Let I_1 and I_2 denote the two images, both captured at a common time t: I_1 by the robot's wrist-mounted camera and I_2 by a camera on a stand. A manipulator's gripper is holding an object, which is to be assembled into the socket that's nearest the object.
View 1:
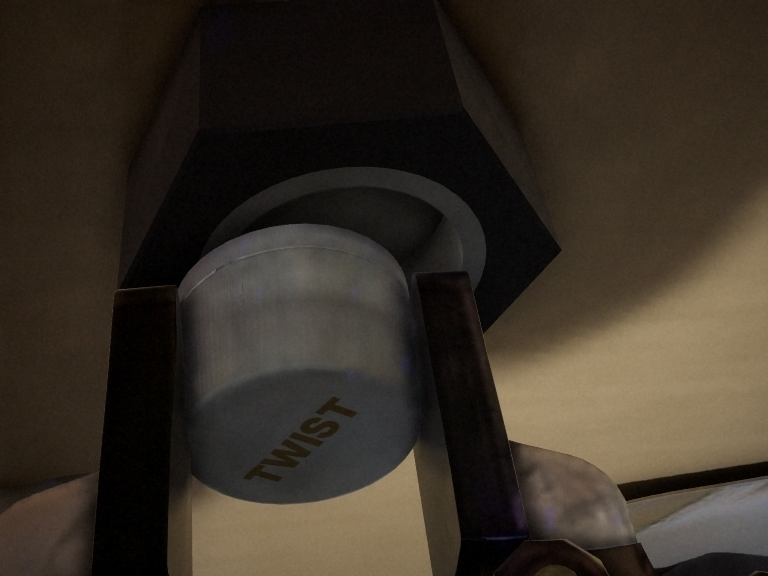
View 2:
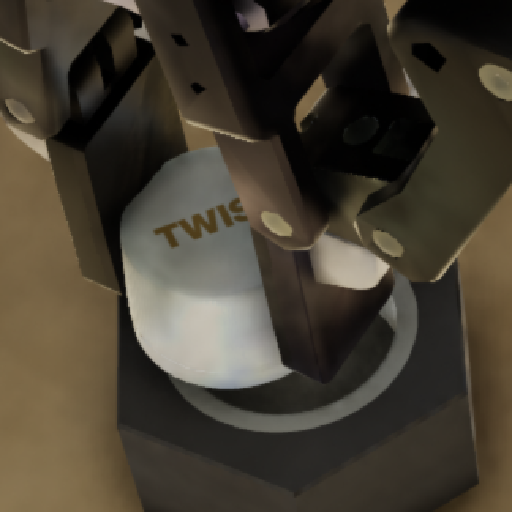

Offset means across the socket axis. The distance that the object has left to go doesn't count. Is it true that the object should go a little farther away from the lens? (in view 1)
No
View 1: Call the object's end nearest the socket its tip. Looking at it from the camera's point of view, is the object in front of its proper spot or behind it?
behind
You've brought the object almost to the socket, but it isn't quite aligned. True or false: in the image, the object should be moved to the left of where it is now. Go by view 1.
False
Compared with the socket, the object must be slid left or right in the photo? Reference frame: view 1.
Right
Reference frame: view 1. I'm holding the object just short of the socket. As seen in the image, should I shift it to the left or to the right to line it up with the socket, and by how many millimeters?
To the right, 7 mm
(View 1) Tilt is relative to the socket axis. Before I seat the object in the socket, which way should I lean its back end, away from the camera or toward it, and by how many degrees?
Away from the camera, by 2 degrees.
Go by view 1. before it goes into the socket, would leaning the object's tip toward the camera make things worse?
no
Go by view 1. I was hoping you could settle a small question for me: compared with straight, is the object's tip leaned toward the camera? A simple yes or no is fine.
No
